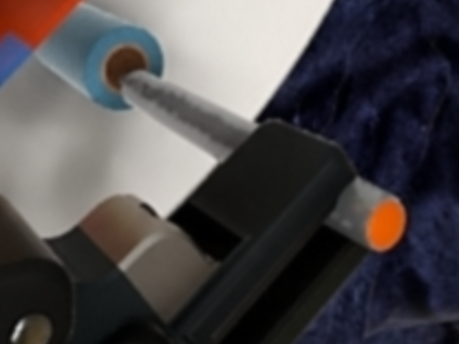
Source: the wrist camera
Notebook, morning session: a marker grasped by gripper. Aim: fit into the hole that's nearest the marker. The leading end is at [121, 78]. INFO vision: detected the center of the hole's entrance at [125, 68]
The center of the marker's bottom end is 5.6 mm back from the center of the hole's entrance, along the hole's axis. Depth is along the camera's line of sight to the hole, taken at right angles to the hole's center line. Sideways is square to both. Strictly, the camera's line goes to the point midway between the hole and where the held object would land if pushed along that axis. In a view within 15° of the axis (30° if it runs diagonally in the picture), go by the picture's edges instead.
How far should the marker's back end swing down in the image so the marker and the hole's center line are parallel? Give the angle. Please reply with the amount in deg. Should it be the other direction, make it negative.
1
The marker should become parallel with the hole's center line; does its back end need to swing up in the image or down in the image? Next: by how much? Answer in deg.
1° down
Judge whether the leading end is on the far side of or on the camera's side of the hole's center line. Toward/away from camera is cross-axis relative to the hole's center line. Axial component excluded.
Camera's side
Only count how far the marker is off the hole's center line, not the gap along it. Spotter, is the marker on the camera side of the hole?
Yes
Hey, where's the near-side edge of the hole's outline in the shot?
[108, 58]
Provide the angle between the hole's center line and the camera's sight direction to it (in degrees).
28
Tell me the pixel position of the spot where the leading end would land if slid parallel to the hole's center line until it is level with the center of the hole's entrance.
[113, 73]
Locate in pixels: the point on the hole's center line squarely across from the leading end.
[133, 73]
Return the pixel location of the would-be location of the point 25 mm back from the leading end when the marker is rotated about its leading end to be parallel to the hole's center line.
[163, 103]
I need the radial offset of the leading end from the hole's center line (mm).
3.7
